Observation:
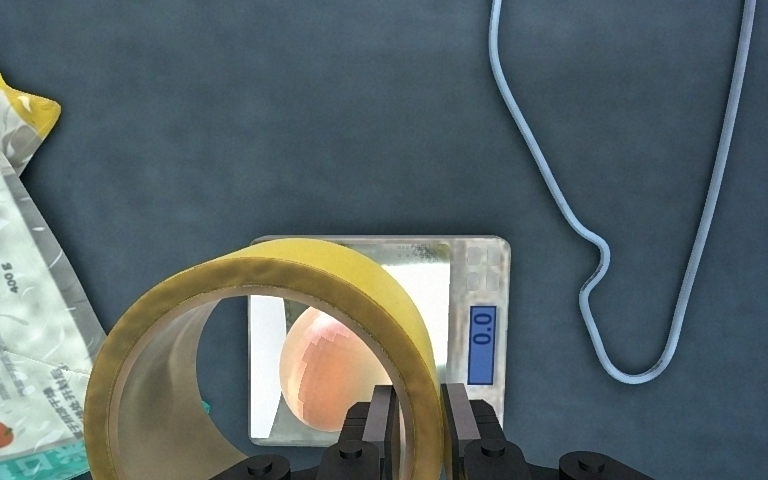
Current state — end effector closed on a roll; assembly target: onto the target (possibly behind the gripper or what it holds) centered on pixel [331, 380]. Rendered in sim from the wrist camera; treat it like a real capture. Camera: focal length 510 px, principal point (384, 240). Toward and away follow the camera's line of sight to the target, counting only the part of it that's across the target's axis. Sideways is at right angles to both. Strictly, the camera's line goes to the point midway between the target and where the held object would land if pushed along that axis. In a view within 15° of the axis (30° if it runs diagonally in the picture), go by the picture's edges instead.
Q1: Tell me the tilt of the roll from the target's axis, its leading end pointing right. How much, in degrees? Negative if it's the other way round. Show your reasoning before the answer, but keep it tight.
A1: Leading end at (300, 371)
50 mm back along its center line: (261, 435)
If it were straight, that would be at (263, 433)
The difference has a component of 1.1 px left
At about 3.55 px/mm, that's 1.1 / 3.55 = 0.3 mm
Its tail end leans asin(0.3 / 50) = 0° that way
Final answer: 0
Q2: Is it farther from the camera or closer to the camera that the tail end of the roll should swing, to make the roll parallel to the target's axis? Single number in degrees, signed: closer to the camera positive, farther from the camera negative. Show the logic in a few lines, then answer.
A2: Leading end at (300, 371)
50 mm back along its center line: (261, 435)
If it were straight, that would be at (263, 433)
The difference has a component of 2.0 px farther from the camera
At about 3.36 px/mm, that's 2.0 / 3.36 = 0.6 mm
Its tail end leans asin(0.6 / 50) = 1° that way, so its leading end points closer to the camera
Final answer: +1
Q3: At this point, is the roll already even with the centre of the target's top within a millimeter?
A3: No
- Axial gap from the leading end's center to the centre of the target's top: 3.7 mm
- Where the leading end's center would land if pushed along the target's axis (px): (302, 368)
